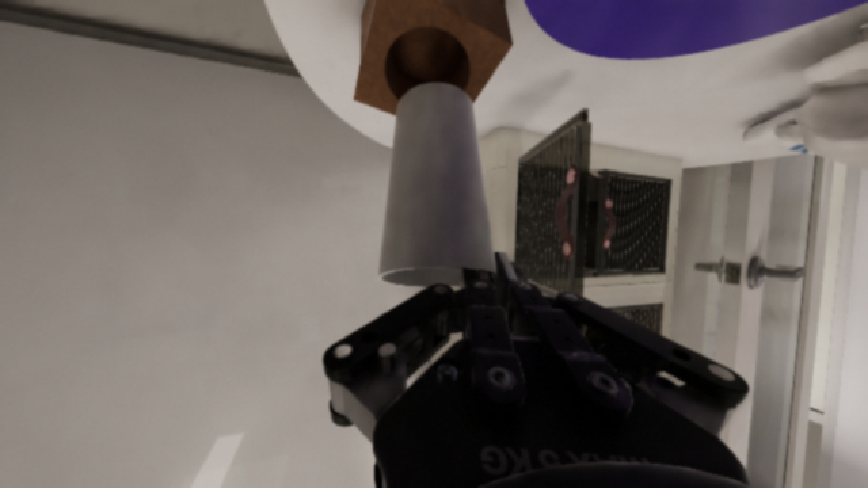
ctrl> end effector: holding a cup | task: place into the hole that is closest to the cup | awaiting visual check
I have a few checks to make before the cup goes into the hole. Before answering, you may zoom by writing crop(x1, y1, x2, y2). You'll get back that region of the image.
crop(250, 0, 640, 390)
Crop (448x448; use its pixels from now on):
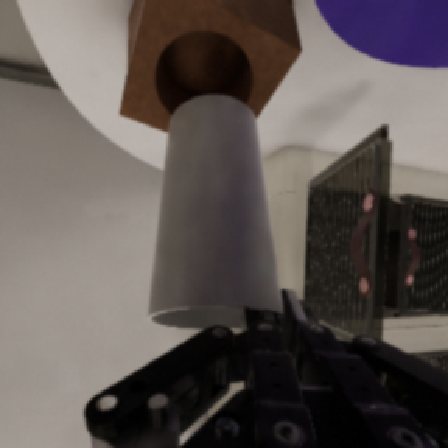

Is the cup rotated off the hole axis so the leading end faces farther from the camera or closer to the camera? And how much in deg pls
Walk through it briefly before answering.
Leading end at (213, 131)
50 mm back along its center line: (214, 207)
If it were straight, that would be at (213, 198)
The difference has a component of 9.0 px farther from the camera
At about 1.21 px/mm, that's 9.0 / 1.21 = 7.4 mm
Its rear end leans asin(7.4 / 50) = 9° that way, so its leading end points closer to the camera
=> Closer, 9°

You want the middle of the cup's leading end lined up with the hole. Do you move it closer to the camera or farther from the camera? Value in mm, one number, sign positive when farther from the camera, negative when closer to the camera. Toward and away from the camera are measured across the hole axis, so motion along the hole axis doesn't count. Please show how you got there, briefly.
Leading end at (213, 131), hole at (203, 85)
Gap along the axis ≈ 24.6 mm
Pushed straight in, it lands at (213, 103)
Its miss has a component of 17.9 px farther from the camera
Scale that way ≈ 1.57 px/mm
Offset = 17.9 / 1.57 = 11.4 mm
=> -11.4

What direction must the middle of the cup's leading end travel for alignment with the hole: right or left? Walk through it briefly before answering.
Leading end at (213, 131), hole at (203, 85)
Gap along the axis ≈ 24.6 mm
Pushed straight in, it lands at (213, 103)
Its miss has a component of 9.3 px right
Scale that way ≈ 1.65 px/mm
Offset = 9.3 / 1.65 = 5.6 mm
=> Left

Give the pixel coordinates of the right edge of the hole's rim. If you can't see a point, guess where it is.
(252, 86)

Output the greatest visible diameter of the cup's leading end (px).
89 px

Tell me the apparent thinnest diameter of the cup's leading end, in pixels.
66 px

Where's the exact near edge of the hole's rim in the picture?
(203, 30)

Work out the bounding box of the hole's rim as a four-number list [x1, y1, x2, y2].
[155, 30, 252, 127]

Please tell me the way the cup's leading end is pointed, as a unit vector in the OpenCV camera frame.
[-0.01, -0.96, 0.29]

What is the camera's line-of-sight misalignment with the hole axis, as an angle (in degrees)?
33°

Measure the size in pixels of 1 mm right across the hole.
1.7

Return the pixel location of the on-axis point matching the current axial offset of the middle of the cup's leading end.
(203, 114)

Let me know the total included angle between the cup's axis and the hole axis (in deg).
9°
